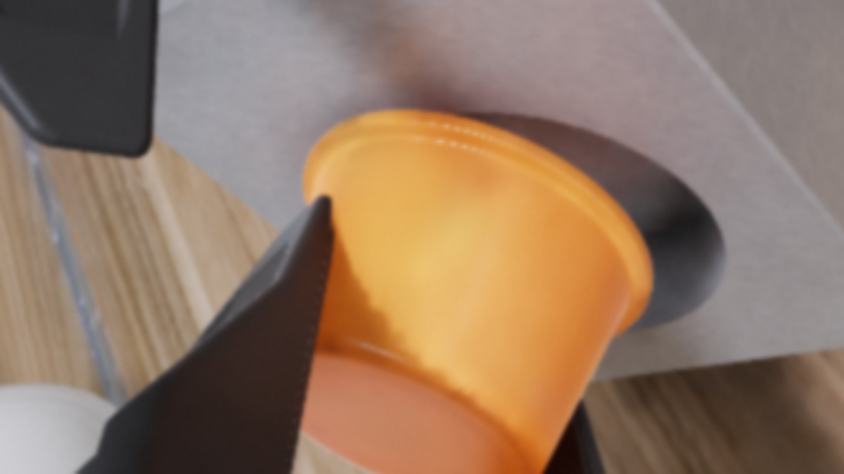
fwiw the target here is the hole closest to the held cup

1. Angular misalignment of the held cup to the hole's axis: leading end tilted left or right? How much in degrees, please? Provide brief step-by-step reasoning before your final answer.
Leading end at x=475, y=235
30 mm back along its center line: x=412, y=383
If it were straight, that would be at x=429, y=389
The difference has a component of 18.2 px left
At about 6.28 px/mm, that's 18.2 / 6.28 = 2.9 mm
Its rear end leans asin(2.9 / 30) = 6° that way, so its leading end points right
So: right, 6°
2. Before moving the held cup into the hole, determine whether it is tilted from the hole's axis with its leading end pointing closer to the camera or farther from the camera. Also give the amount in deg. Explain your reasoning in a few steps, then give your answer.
If it were straight, the held cup would be seen about 59° from end-on
It's seen about 59° from end-on
Its rear end leans 59 - 59 = 0°
So: 0°
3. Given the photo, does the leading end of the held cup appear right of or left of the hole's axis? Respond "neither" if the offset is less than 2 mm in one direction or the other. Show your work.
Leading end at x=475, y=235, hole at x=536, y=235
Gap along the axis ≈ 4.2 mm
Pushed straight in, it lands at x=481, y=215
Its miss has a component of 57.8 px left
Scale that way ≈ 5.8 px/mm
Offset = 57.8 / 5.8 = 10.0 mm
So: left
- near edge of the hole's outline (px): x=572, y=125
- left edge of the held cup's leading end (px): x=307, y=171
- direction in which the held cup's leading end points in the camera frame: [0.34, -0.82, 0.46]
